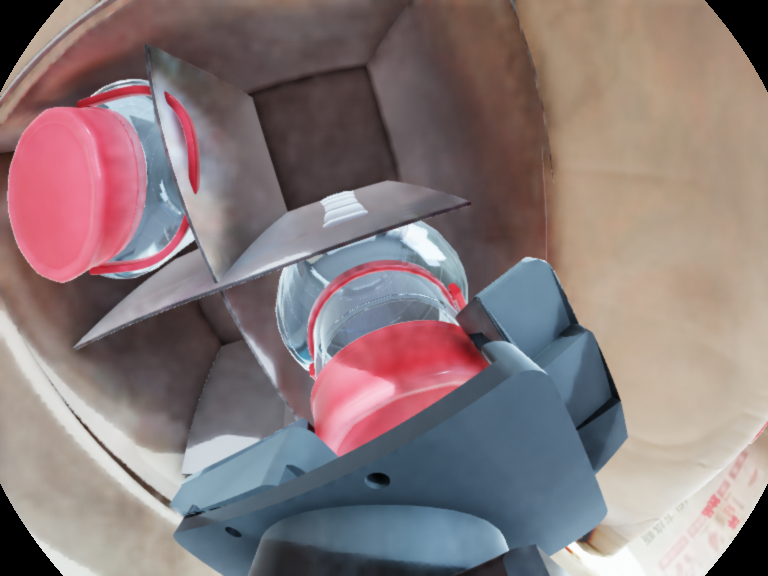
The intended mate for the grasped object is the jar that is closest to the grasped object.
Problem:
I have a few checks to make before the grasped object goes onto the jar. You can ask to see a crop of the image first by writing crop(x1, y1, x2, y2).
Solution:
crop(300, 220, 580, 500)
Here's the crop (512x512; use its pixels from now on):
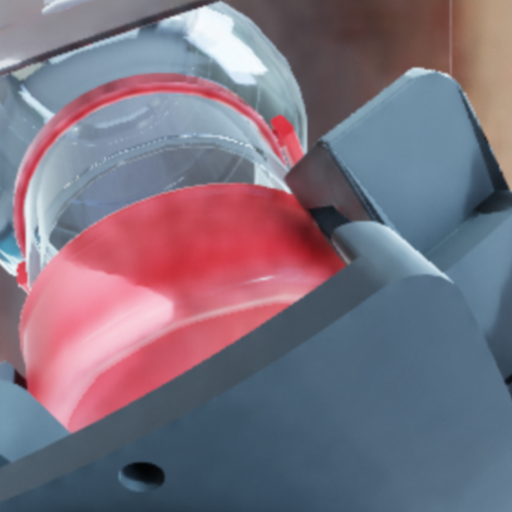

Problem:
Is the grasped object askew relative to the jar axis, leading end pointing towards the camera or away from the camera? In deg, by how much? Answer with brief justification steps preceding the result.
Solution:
If it were straight, the grasped object would be seen about 47° from end-on
It's seen about 51° from end-on
Its back end leans 51 - 47 = 4° away from the camera, so its leading end points towards the camera
So: towards, 4 deg

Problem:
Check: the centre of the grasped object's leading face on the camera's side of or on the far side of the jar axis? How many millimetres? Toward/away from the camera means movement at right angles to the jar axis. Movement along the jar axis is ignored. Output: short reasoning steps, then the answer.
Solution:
Leading end at (191, 322), jar at (177, 270)
Gap along the axis ≈ 15.3 mm
Pushed straight on, it lands at (180, 292)
Its miss has a component of 22.1 px away from the camera
Scale that way ≈ 2.14 px/mm
Offset = 22.1 / 2.14 = 10.3 mm
So: far side, 10.3 mm
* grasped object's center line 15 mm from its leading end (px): (205, 357)
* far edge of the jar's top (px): (209, 356)
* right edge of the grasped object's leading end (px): (344, 260)
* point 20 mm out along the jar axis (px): (192, 310)
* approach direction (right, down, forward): [-0.20, -0.40, 0.89]
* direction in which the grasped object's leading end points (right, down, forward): [-0.22, -0.46, 0.86]
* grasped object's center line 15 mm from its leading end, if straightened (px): (204, 356)
